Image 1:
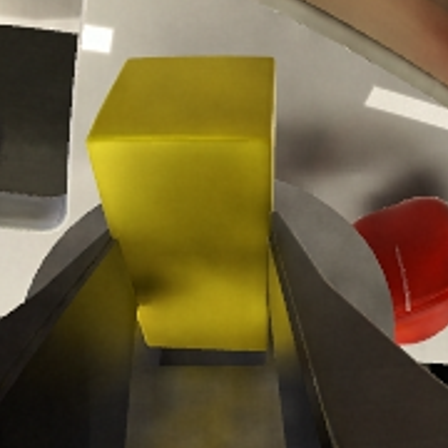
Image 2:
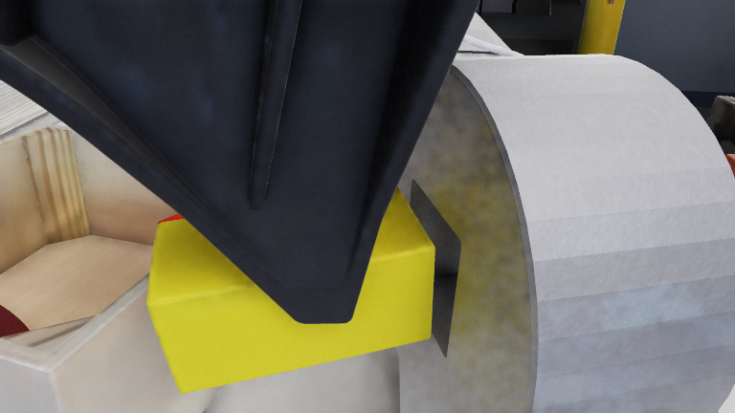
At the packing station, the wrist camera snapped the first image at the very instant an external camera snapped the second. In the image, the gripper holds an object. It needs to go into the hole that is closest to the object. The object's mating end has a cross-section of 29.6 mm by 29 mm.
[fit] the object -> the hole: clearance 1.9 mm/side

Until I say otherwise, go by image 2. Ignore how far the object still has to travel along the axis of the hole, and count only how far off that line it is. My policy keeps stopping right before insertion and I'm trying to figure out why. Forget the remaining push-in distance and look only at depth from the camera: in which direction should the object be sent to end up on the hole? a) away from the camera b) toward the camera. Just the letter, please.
b
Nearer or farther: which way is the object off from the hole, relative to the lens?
Farther
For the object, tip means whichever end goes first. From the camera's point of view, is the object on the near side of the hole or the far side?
The far side.
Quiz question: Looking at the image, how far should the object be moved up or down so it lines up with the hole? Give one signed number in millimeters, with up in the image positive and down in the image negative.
-1.6 mm
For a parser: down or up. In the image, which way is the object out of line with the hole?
up
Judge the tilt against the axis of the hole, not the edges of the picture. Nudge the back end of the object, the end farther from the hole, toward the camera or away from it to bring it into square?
Toward the camera
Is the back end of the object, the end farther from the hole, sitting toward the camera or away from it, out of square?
Away from it
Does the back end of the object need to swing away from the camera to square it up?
No
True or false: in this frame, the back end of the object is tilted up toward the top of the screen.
False
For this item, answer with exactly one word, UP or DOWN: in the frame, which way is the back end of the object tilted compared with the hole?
DOWN
